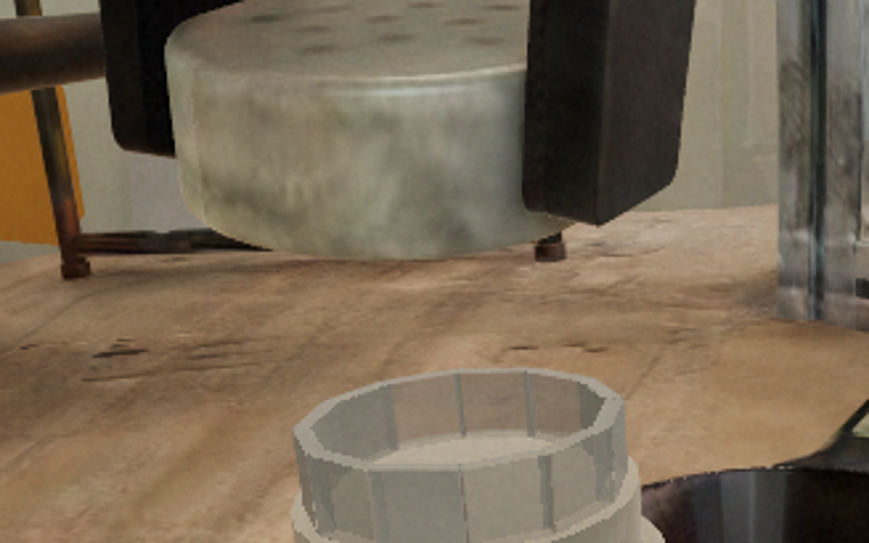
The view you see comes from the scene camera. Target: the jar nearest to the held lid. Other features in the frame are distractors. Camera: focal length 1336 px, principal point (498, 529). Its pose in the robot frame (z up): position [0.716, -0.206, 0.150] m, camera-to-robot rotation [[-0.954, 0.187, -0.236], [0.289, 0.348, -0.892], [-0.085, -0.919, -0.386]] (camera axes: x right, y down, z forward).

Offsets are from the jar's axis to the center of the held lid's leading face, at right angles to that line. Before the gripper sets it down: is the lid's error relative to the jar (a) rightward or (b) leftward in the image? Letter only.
b
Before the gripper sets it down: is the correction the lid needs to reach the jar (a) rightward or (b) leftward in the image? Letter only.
a
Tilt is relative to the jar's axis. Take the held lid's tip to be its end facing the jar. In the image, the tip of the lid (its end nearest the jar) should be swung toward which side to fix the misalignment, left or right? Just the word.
right
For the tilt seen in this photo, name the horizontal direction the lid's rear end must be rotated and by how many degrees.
Left, 5°
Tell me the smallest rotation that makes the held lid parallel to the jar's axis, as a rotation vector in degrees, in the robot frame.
[10, 2, 0]
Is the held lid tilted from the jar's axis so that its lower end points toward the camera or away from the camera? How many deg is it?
Away, 10°
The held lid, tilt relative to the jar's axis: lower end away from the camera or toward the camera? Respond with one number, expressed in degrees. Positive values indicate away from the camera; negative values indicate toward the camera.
10
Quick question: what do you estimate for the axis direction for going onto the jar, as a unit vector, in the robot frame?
[0.00, 0.00, -1.00]
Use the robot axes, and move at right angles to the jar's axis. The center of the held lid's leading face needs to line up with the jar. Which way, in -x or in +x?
-x
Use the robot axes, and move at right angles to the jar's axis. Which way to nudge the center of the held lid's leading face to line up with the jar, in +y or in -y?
-y
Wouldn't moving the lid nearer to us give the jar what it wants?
No
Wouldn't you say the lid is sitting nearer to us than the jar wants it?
Yes
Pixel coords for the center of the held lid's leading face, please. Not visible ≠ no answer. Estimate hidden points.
(395, 191)
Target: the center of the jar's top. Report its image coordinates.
(457, 412)
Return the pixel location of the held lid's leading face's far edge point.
(394, 133)
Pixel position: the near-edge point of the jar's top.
(466, 469)
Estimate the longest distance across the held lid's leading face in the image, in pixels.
423 px
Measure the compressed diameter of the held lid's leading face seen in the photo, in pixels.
130 px
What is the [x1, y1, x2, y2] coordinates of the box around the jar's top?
[294, 366, 623, 470]
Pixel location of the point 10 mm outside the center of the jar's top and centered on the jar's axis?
(448, 321)
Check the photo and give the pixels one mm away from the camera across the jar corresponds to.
2.8
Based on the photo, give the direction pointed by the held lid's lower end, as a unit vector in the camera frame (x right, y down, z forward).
[-0.01, 0.85, 0.53]
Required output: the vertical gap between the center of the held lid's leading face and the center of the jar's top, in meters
0.024 m
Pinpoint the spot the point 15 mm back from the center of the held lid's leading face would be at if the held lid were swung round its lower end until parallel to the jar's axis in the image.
(377, 29)
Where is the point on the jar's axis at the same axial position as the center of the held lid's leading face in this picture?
(434, 184)
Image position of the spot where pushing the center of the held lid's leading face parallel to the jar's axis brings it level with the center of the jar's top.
(421, 423)
